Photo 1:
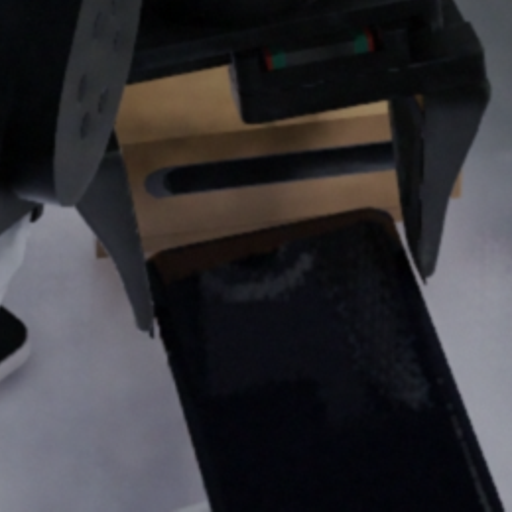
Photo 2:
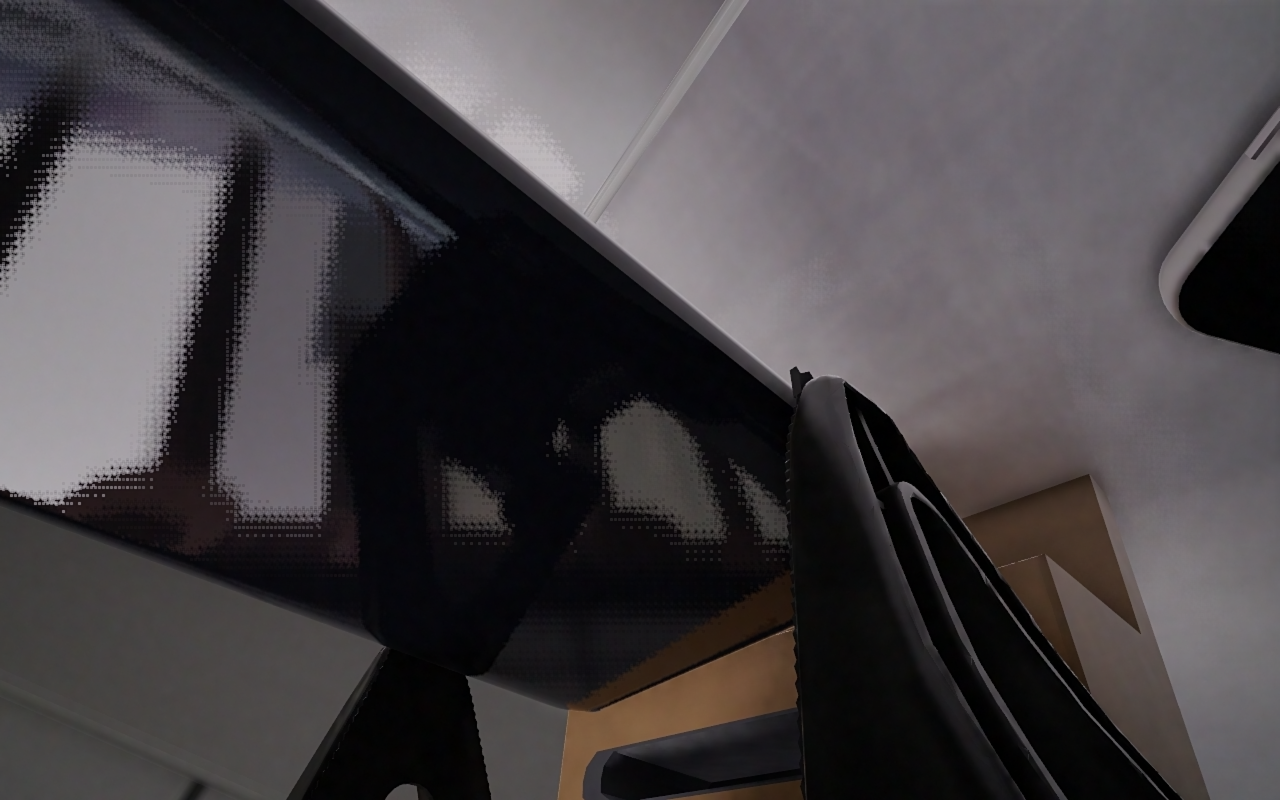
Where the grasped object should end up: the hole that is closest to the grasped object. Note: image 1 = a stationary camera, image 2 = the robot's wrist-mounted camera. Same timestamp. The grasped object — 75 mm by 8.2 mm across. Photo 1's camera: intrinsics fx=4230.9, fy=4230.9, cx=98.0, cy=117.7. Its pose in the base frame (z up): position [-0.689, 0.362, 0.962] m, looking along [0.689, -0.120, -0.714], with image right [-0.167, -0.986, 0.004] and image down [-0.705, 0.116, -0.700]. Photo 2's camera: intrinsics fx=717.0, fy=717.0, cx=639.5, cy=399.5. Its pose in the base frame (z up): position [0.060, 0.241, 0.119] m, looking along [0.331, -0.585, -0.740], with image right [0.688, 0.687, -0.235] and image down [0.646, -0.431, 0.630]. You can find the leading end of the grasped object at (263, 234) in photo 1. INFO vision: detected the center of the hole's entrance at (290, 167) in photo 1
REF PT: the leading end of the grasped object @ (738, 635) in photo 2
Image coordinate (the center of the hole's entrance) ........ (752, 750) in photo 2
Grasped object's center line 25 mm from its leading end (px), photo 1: (279, 282)
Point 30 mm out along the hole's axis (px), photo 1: (311, 222)
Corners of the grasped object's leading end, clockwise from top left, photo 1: (147, 249), (375, 201), (377, 219), (150, 267)
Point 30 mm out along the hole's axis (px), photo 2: (617, 701)
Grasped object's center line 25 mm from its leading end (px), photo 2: (619, 574)
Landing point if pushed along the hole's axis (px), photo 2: (804, 667)
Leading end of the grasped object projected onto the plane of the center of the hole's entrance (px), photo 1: (252, 203)
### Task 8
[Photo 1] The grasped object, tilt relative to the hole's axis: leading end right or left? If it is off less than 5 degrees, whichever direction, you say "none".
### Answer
none
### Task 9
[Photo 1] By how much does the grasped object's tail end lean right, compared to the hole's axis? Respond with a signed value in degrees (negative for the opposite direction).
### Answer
-0.8
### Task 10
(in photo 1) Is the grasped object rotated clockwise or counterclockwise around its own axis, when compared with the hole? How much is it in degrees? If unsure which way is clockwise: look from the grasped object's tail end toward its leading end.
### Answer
6.3 degrees counterclockwise
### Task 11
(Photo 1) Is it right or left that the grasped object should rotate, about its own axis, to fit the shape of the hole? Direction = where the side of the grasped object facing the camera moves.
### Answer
Right
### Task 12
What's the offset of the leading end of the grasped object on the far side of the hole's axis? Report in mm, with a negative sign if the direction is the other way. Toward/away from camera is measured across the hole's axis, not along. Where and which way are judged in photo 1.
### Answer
+7.7
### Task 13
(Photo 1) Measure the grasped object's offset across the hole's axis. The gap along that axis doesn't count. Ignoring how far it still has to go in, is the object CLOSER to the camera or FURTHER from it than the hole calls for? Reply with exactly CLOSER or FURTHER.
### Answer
FURTHER
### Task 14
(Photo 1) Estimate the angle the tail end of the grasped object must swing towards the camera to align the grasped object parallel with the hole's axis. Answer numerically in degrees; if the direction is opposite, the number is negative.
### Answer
+0.6
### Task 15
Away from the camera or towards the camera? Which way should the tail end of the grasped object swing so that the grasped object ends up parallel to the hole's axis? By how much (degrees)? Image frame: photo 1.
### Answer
0.6 degrees towards
